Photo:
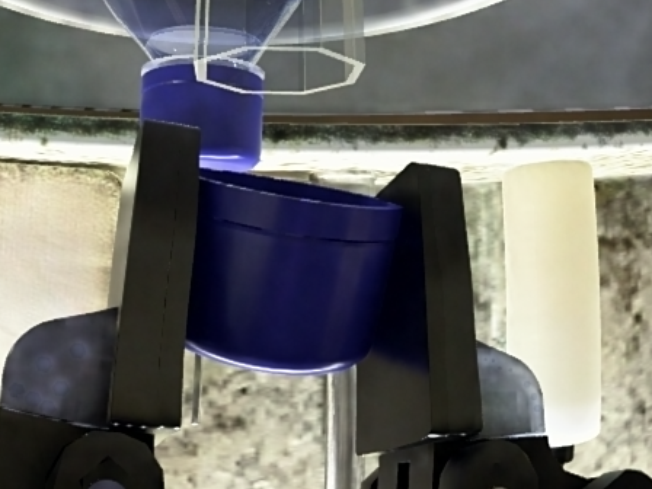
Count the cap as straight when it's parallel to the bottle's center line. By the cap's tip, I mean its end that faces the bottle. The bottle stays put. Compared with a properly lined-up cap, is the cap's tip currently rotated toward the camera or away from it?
The tip is rotated 12° toward the camera.
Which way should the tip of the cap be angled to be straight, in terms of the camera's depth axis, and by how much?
Away from the camera, 12°
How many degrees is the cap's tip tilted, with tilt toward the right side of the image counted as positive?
10°
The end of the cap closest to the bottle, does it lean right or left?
It leans right.
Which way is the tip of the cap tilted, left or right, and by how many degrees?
Right, 10 degrees
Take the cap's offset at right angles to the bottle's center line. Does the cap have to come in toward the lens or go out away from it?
out
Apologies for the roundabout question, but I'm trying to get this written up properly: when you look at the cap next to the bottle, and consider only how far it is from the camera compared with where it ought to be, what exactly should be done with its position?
Move it farther from the camera
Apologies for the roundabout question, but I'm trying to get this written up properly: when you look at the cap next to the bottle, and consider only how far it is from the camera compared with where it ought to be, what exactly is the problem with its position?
It's too close to the camera
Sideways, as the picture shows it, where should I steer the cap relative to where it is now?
Further left
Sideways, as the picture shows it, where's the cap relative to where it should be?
Too far right
